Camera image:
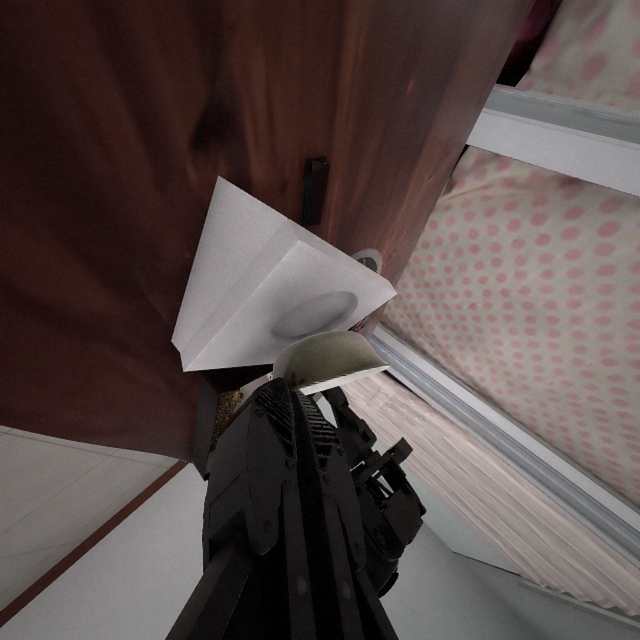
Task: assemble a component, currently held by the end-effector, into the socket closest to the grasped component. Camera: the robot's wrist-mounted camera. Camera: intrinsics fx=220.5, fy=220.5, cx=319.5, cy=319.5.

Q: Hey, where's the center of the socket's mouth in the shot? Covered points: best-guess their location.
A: [315, 321]
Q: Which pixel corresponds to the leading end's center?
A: [316, 341]
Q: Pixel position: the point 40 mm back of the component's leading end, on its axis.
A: [329, 384]
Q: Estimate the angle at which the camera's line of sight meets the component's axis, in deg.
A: 75°
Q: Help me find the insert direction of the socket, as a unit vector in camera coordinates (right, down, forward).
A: [-0.40, -0.82, 0.40]
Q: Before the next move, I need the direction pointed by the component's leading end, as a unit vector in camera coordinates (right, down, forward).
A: [-0.27, -0.90, 0.34]
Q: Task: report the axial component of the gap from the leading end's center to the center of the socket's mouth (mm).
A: 15.0 mm
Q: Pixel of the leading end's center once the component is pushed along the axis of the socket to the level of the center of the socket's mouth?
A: [310, 328]
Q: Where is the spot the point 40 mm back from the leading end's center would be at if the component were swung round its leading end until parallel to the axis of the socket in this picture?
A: [335, 381]
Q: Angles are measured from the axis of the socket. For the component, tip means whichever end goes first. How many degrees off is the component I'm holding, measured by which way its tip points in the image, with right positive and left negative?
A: 9°
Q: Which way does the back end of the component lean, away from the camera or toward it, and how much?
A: Away from the camera, 4 degrees.
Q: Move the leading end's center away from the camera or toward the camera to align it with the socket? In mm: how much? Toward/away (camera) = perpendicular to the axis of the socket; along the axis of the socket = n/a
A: Hard to tell from this view: somewhere between 15.0 mm toward and 5.0 mm toward. I'd look again from closer, or from another side.
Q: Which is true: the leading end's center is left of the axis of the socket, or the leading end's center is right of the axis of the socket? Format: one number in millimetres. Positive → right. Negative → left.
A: -7.0
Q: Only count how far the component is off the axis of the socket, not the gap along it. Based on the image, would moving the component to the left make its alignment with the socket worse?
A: Yes
